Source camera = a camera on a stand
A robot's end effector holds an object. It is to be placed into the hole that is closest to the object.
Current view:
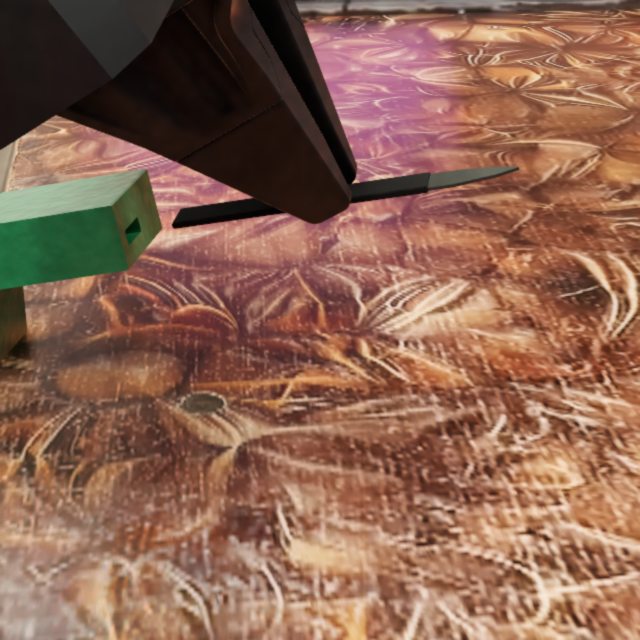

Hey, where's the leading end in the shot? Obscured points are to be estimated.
[176, 218]
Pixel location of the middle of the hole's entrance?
[133, 231]
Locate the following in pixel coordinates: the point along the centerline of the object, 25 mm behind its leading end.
[279, 204]
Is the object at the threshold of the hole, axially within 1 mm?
no
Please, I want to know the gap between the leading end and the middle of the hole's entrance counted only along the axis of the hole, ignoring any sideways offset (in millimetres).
10.2
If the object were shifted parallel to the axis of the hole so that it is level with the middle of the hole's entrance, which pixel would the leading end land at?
[135, 225]
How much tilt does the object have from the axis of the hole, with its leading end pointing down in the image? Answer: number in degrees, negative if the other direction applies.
-1
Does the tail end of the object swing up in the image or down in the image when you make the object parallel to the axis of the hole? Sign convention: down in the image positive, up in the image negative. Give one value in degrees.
-1
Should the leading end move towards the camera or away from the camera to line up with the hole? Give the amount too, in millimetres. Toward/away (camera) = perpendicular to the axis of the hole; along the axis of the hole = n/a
2.3 mm towards
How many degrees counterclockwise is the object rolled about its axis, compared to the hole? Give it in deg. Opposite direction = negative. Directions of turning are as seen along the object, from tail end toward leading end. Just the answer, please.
7
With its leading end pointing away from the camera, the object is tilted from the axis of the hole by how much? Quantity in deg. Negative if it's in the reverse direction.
2
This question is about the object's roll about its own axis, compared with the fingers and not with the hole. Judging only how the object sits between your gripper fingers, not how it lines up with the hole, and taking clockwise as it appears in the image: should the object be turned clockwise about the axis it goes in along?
No
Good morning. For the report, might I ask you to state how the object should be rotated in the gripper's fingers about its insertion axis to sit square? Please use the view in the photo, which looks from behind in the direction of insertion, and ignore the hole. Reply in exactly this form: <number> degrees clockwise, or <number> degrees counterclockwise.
7 degrees counterclockwise
